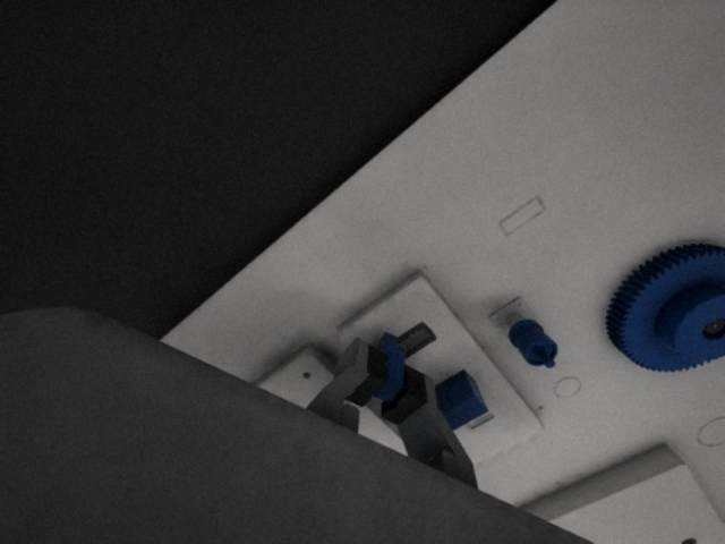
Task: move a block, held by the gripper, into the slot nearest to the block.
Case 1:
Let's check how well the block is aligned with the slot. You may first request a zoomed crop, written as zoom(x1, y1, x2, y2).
zoom(270, 280, 440, 450)
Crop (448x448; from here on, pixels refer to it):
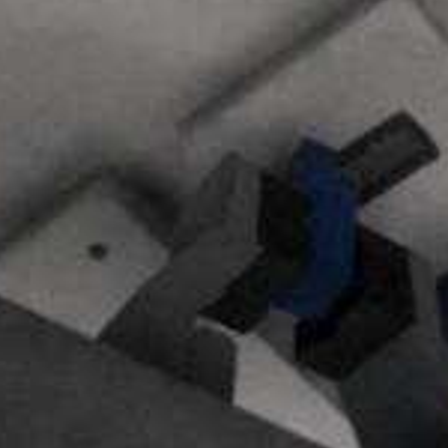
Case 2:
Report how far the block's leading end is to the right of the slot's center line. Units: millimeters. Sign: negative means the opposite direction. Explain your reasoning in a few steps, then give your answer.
Leading end at x=296, y=183, slot at x=368, y=167
Gap along the axis ≈ 3.1 mm
Pushed straight in, it lands at x=296, y=173
Its miss has a component of 72.2 px to the left
Scale that way ≈ 5.55 px/mm
Offset = 72.2 / 5.55 = 13.0 mm
Final answer: -13.0
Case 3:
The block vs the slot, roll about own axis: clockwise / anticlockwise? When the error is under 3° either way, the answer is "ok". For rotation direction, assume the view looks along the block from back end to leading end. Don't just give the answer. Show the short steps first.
Across its leading end, its midline runs from x=280, y=177 to x=313, y=189
Matched to the slot, that would run from x=285, y=171 to x=308, y=195
So it's rolled about 26° anticlockwise
Final answer: Anticlockwise
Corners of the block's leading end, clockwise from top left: x=304, y=136, x=337, y=149, x=290, y=228, x=257, y=216
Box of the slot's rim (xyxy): [312, 124, 424, 208]
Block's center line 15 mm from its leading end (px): x=303, y=240
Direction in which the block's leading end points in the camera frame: [-0.01, -0.38, 0.92]
